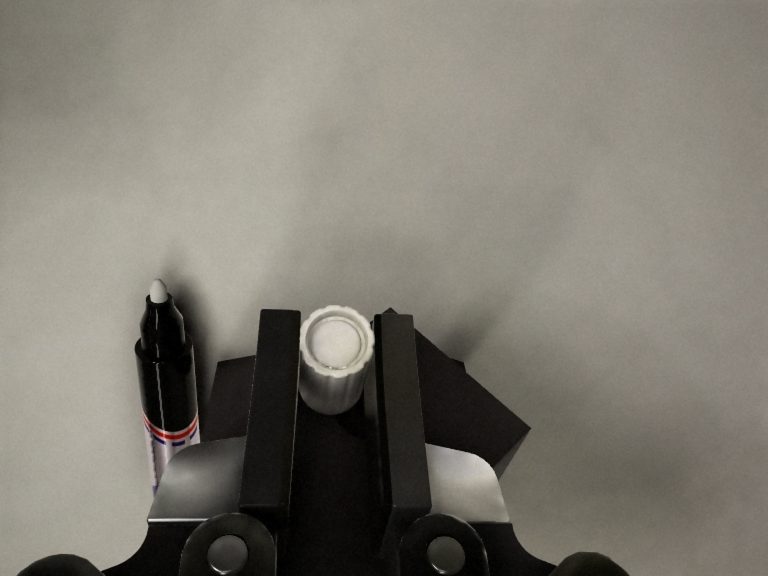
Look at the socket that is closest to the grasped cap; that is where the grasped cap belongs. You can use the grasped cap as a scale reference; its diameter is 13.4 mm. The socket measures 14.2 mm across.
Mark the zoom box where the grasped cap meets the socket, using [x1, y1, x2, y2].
[150, 170, 450, 470]
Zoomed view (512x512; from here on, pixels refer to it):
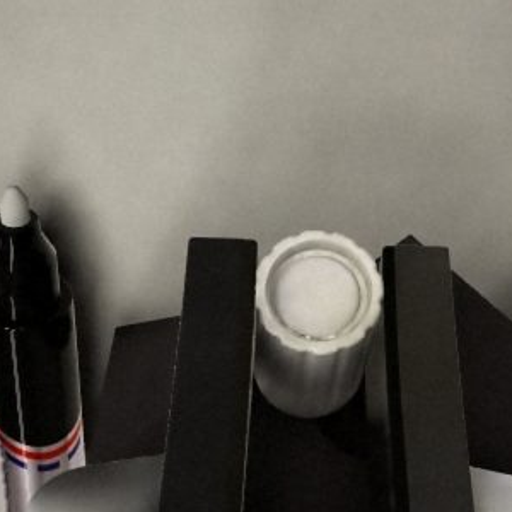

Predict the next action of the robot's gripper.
Tilt the grasped cap's tail end 16° away from the camera, pivoting on its leading end. Move the grasped cap 8 mm right and 3 mm towards the camera. Then slide it straight in.

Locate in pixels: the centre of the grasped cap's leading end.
(308, 363)

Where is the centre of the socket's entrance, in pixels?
(371, 406)

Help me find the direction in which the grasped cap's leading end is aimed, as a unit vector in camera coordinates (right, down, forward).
[-0.11, 0.39, 0.91]

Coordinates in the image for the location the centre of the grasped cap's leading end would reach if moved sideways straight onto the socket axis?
(374, 393)

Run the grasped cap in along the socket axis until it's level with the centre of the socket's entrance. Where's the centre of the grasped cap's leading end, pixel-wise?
(307, 376)
